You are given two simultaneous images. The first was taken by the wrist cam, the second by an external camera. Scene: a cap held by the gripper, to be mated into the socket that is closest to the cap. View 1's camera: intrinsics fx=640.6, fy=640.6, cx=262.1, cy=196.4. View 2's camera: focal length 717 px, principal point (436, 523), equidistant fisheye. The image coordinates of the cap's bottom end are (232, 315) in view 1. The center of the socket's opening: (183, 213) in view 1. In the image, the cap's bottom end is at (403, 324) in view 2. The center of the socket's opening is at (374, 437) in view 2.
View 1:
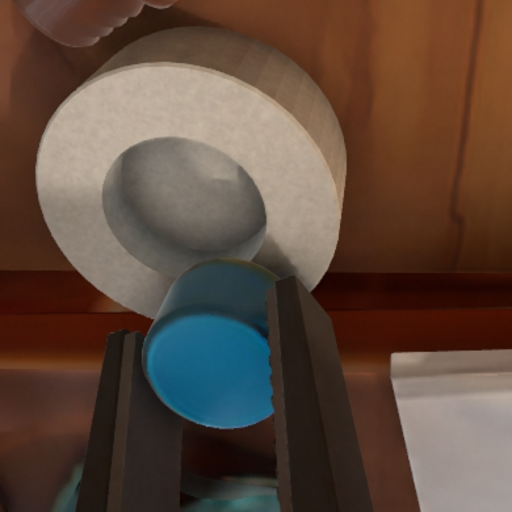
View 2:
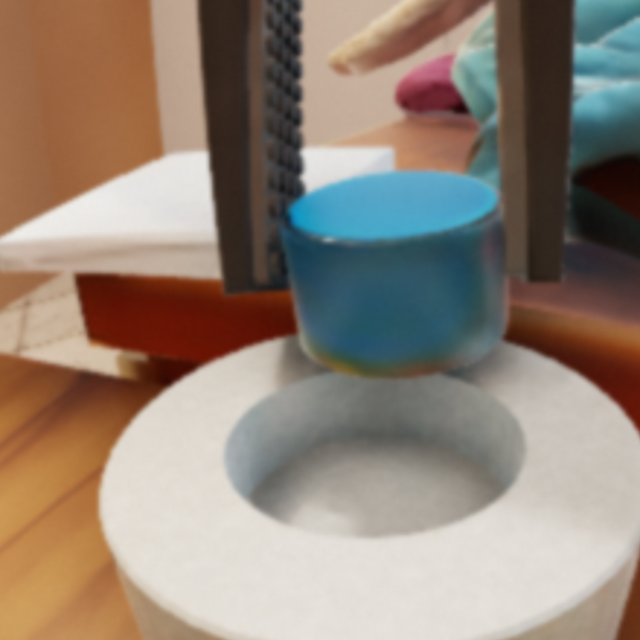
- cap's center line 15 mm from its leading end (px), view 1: (219, 355)
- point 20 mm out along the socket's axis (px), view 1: (155, 267)
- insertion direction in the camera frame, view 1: [0.17, -0.51, 0.84]
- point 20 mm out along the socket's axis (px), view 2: (370, 287)
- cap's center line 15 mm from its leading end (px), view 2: (395, 235)
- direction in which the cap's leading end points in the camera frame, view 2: [0.05, 0.70, 0.71]
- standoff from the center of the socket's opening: 2.9 mm
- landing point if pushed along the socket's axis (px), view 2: (403, 340)
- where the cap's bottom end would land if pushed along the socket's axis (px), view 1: (235, 307)
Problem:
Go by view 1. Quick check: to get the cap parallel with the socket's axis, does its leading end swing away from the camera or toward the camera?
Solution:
toward
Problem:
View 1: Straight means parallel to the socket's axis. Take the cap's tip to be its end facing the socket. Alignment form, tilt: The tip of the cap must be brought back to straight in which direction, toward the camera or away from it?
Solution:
The tip must be brought back 6° toward the camera.
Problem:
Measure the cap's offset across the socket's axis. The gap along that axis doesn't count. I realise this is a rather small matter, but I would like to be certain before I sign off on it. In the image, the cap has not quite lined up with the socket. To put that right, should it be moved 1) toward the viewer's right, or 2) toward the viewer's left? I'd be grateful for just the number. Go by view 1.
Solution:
2
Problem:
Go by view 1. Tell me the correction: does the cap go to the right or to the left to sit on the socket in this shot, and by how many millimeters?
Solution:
To the left, 19.3 millimeters
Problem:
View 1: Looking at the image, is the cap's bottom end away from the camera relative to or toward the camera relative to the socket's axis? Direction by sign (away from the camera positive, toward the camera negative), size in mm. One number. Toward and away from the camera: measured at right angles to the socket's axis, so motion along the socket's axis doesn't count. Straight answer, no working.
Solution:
+20.4
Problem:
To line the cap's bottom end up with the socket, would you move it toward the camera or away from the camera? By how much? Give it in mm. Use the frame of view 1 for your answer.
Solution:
toward, 20.4 mm
